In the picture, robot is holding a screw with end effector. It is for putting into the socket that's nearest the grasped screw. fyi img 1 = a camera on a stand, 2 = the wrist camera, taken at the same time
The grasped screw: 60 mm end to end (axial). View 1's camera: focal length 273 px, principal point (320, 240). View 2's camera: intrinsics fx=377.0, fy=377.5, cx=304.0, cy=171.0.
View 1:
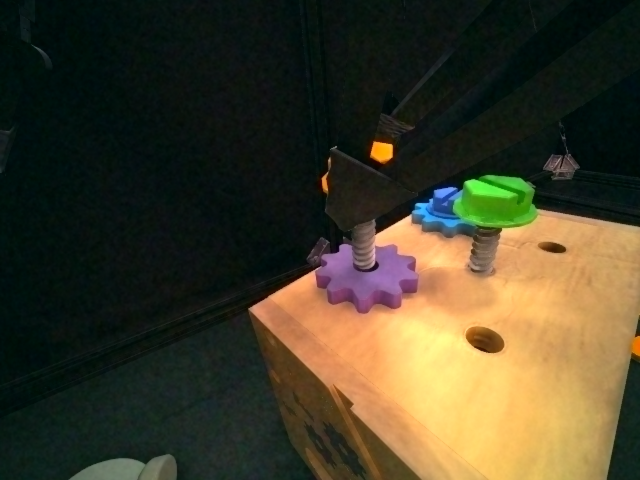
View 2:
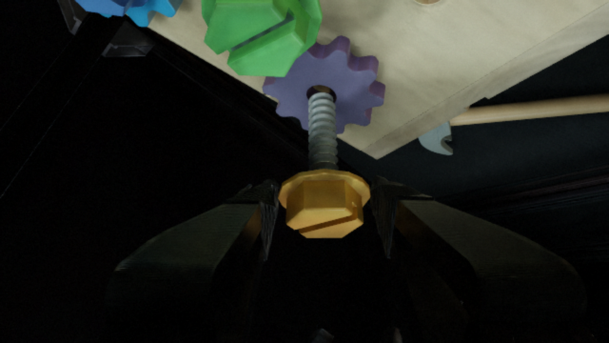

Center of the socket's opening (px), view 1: (365, 264)
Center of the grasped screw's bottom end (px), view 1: (364, 262)
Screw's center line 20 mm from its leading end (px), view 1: (364, 231)
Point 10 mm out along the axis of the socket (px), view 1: (365, 248)
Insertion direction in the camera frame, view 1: [0.10, 0.88, 0.46]
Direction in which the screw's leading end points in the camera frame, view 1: [0.12, 0.77, 0.62]
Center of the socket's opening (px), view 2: (321, 96)
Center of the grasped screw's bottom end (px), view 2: (321, 100)
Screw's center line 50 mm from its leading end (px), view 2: (323, 200)
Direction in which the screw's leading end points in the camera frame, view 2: [0.01, -0.84, 0.55]
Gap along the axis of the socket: 2 mm
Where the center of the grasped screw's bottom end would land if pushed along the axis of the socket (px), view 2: (321, 97)
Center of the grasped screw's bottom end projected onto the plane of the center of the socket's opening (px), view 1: (365, 265)

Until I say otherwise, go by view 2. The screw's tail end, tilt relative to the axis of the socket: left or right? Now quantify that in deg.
Right, 10°

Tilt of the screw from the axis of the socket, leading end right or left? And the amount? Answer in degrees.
Left, 10°

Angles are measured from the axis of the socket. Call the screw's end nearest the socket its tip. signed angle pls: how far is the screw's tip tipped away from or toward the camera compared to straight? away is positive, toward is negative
+3°

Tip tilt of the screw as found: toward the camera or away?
As found, the tip is tilted 3° away from the camera.
